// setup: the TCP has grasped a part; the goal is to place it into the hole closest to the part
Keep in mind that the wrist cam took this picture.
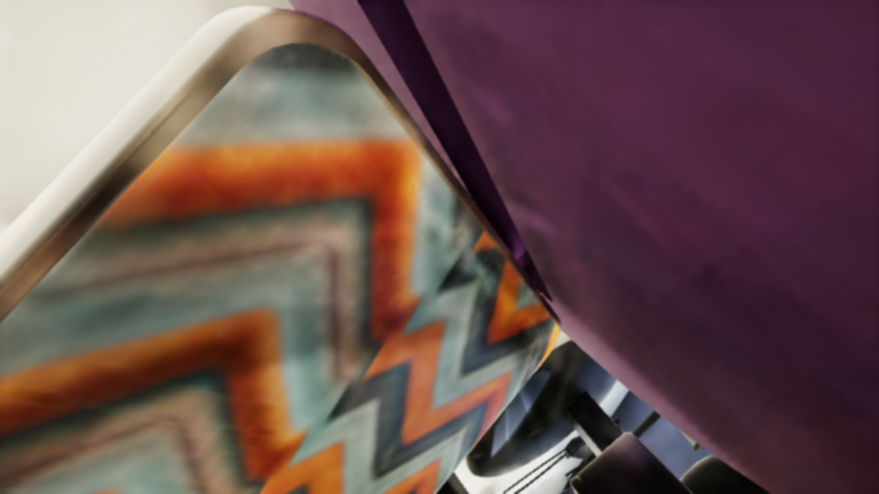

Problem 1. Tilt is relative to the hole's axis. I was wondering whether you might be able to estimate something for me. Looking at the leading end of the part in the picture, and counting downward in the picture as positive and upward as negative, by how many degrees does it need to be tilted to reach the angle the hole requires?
+8°

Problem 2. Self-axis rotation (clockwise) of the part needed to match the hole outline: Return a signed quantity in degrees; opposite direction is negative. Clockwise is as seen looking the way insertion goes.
0
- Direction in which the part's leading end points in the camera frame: [0.65, -0.76, 0.07]

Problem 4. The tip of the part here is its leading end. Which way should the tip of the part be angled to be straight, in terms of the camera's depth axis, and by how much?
Toward the camera, 2°

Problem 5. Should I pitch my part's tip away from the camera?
No.
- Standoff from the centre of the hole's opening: 5 mm

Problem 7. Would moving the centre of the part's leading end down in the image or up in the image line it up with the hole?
Up

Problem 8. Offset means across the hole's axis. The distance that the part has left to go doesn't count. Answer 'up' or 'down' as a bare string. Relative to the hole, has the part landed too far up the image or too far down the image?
down
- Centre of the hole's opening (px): [470, 171]
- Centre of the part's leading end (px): [478, 223]

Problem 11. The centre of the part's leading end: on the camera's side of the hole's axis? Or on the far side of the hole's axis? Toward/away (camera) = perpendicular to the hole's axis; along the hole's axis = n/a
Camera's side

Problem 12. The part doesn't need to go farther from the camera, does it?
Yes, it does.
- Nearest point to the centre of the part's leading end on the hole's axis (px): [446, 192]
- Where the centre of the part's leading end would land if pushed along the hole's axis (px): [503, 202]
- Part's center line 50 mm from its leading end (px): [262, 475]
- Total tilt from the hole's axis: 8°
